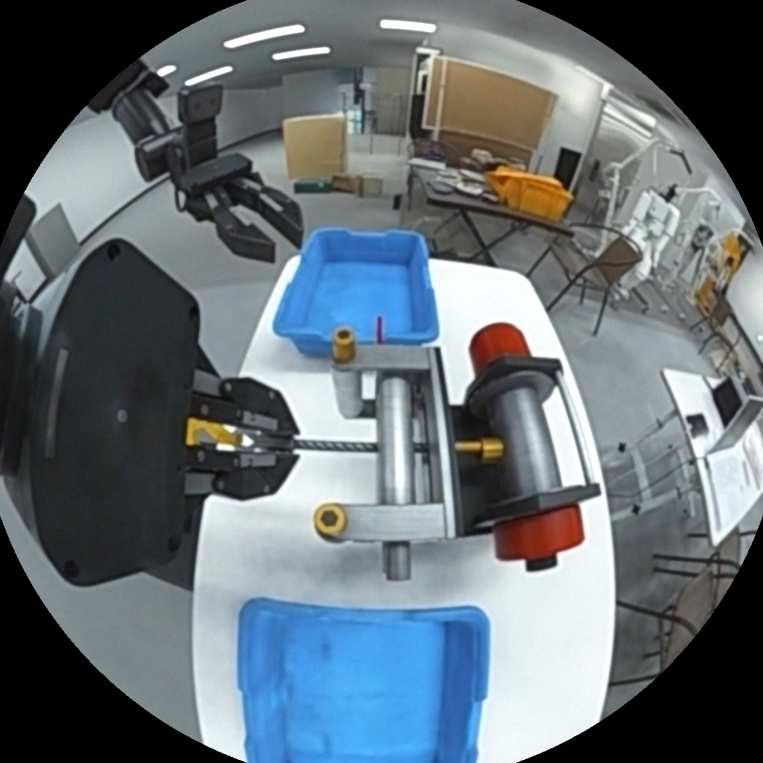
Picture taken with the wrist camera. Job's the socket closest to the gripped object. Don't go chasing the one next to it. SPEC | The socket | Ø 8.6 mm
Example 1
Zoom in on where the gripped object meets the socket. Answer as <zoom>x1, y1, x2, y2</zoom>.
<zoom>420, 390, 520, 490</zoom>
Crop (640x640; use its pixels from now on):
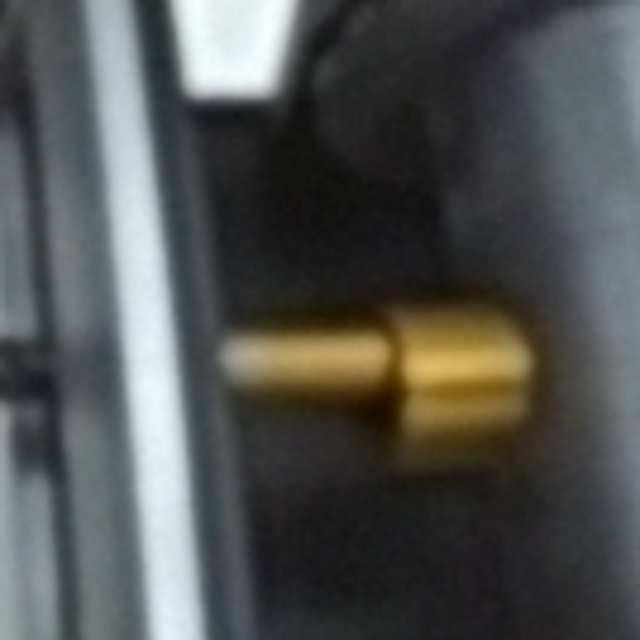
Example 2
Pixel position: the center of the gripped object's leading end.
(380, 362)
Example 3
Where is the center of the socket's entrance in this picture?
(375, 391)
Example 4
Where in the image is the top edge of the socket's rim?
(374, 353)
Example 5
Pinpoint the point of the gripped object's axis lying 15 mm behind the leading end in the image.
(268, 366)
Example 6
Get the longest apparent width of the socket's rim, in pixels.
74 px
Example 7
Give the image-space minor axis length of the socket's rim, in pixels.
28 px
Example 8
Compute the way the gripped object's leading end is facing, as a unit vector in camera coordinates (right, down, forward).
[1.00, 0.04, 0.09]
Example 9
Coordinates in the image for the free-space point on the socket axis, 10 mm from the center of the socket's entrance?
(301, 394)
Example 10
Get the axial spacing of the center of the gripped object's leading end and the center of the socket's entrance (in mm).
1.0 mm
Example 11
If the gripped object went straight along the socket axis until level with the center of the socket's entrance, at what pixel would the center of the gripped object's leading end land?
(388, 362)
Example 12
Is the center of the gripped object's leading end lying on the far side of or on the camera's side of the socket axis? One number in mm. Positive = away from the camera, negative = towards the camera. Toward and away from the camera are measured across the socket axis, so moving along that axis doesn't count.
-4.3
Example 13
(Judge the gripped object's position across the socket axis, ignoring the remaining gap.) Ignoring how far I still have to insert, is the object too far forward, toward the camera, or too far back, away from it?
It's too far forward.
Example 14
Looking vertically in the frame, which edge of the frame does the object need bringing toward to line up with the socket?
The bottom edge
